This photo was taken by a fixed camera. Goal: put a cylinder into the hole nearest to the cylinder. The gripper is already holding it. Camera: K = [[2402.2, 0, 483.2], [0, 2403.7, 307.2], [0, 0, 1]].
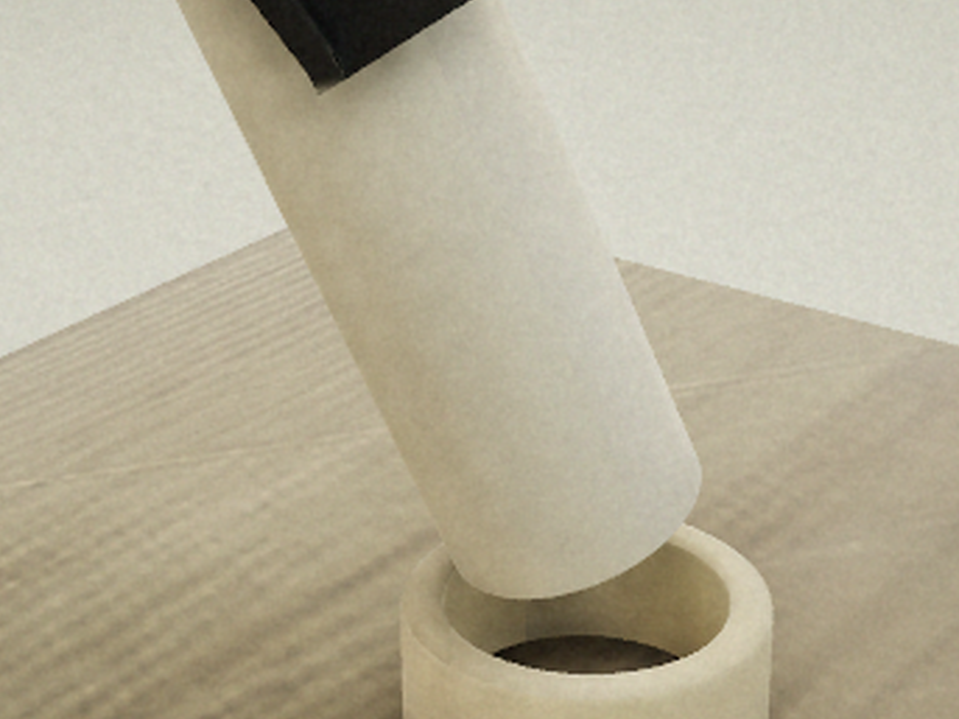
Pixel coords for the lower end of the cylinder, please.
[575, 511]

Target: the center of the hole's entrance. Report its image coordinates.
[586, 592]

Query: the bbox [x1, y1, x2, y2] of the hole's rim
[440, 522, 731, 669]

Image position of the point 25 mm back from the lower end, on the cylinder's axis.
[495, 330]

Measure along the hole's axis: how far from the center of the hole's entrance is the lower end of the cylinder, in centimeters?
0.9 cm

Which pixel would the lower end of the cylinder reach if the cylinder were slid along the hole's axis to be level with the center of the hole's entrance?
[574, 578]

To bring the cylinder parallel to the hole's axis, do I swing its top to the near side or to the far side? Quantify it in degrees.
7° to the far side

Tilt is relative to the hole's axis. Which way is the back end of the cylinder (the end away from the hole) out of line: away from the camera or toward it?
Toward it

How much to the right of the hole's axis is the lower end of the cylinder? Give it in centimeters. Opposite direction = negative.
-0.1

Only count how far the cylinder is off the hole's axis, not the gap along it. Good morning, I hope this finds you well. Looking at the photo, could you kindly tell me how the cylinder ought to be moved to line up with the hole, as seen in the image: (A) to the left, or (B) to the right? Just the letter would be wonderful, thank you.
B

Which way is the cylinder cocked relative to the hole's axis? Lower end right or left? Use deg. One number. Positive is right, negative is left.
21

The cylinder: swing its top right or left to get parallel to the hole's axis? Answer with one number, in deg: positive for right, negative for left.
21

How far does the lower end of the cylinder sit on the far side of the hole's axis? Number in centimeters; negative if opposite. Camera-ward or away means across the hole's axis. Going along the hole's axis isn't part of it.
0.3
